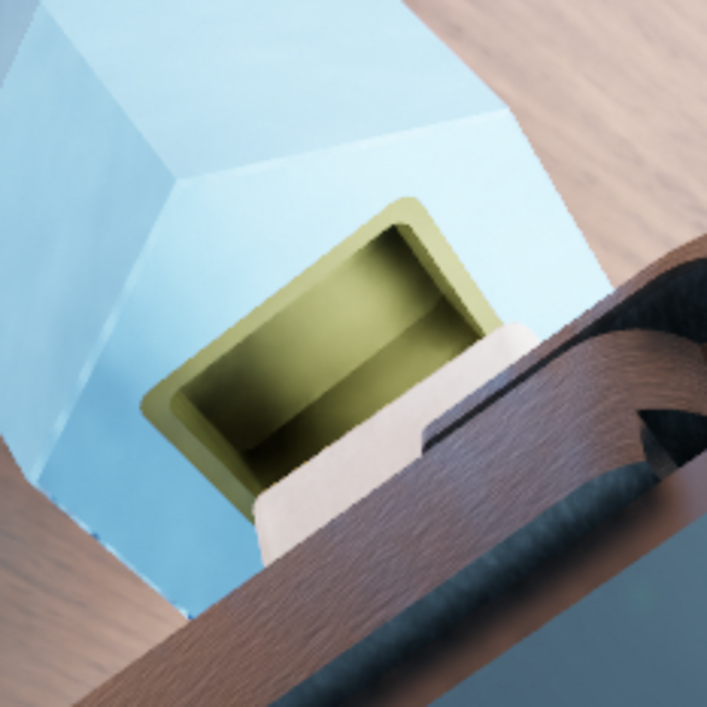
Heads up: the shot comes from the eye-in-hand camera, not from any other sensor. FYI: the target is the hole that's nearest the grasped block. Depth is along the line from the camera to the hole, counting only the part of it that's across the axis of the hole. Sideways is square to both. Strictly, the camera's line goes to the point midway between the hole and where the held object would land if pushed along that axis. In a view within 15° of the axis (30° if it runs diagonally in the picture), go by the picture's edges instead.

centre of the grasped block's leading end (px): (472, 505)
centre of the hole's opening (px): (352, 392)
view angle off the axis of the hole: 45°
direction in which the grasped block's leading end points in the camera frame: [-0.27, -0.61, 0.74]
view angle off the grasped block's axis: 39°
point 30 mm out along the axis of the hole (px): (483, 563)
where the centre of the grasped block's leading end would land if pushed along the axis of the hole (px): (324, 317)

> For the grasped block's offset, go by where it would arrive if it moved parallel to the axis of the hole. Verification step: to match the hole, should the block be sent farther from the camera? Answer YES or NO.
YES

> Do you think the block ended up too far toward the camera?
Yes

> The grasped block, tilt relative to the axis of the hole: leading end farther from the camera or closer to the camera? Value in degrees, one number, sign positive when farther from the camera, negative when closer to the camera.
13

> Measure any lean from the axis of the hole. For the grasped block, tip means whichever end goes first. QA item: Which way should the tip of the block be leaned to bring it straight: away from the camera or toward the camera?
The tip should be leaned 13° toward the camera.

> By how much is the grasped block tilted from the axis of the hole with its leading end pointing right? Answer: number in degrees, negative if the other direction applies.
12

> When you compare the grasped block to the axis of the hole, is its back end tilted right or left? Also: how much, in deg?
left, 12°

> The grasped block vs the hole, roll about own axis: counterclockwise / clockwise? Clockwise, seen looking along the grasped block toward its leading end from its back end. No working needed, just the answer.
counterclockwise

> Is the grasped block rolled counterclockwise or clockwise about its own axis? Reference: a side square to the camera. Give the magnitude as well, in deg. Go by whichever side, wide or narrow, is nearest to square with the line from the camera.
counterclockwise, 20°
